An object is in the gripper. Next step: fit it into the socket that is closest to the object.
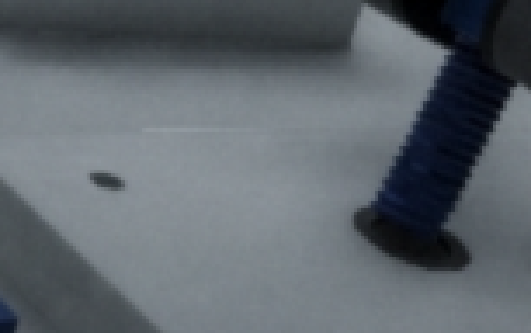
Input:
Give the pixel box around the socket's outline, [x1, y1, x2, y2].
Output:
[370, 216, 452, 259]
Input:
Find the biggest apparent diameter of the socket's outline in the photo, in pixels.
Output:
86
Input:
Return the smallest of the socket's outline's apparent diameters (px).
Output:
32
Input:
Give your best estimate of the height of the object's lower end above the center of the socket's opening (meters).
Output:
0.0015
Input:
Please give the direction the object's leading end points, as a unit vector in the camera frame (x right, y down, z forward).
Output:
[-0.45, 0.89, 0.02]
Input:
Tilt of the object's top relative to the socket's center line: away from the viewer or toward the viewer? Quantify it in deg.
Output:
14.7° away
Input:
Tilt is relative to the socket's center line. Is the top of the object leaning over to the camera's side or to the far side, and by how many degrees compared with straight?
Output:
To the far side, 14.7 degrees.
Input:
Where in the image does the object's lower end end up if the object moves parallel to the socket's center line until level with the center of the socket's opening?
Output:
(398, 237)
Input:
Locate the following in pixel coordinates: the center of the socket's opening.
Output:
(411, 237)
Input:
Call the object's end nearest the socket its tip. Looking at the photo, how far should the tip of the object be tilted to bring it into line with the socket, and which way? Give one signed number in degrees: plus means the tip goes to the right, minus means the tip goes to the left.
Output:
5.4°
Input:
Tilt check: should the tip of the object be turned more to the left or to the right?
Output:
right
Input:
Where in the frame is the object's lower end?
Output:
(403, 224)
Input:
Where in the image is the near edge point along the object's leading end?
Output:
(402, 229)
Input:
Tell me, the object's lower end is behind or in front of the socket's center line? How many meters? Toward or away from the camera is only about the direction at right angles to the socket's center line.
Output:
0.0014 m in front
